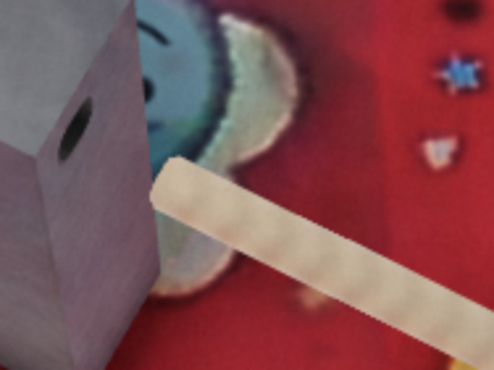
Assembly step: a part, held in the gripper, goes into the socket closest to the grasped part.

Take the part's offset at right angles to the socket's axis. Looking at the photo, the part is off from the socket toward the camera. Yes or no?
Yes
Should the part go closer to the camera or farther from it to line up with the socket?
Farther
